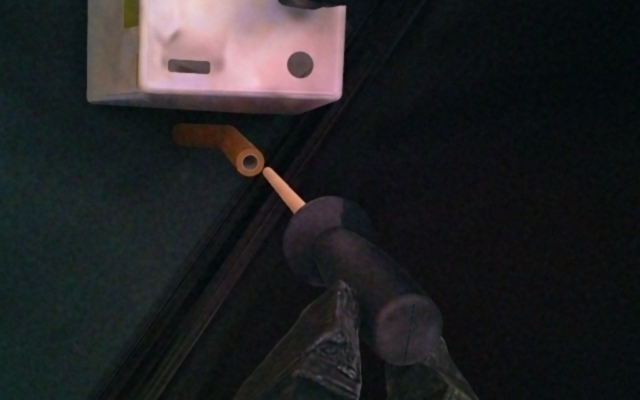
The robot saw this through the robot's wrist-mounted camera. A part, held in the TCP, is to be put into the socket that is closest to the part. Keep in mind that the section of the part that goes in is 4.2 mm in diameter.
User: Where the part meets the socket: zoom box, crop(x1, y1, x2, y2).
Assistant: crop(210, 110, 310, 210)
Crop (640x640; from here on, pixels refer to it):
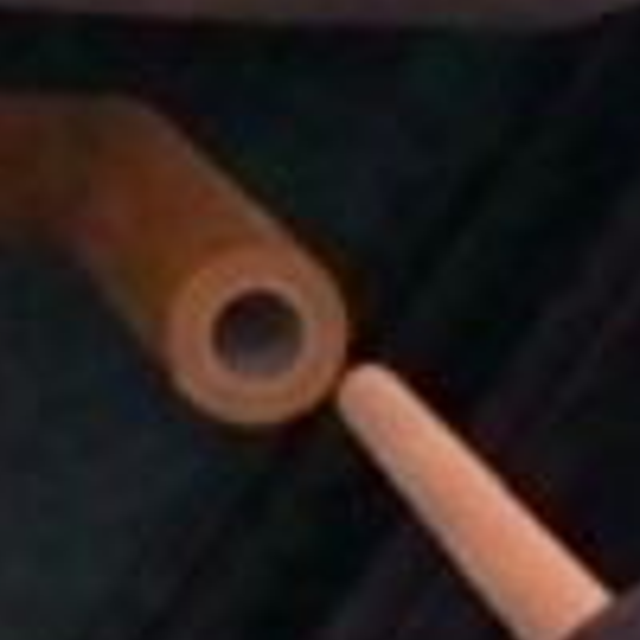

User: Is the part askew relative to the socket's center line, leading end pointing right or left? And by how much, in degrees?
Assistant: 1 degree right

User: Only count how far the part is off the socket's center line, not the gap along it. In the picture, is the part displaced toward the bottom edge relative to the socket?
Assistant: Yes

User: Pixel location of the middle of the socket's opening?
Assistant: (257, 335)

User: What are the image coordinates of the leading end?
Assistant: (366, 393)

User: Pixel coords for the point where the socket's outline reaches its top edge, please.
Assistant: (256, 288)

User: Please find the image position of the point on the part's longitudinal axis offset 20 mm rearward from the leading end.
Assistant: (442, 480)

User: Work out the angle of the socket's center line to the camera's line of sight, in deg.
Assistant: 16

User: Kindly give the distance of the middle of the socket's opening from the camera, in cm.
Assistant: 25.9 cm

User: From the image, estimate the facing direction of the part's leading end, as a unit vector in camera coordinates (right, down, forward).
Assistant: [-0.27, -0.26, 0.93]

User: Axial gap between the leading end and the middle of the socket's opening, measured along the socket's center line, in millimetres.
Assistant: 10.5 mm

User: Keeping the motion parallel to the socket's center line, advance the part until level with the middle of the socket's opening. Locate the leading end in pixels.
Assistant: (327, 354)

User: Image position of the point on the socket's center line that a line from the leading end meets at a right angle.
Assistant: (293, 374)

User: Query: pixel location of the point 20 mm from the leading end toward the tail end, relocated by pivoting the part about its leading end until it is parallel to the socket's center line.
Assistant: (448, 477)

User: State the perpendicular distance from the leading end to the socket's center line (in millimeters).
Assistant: 4.3
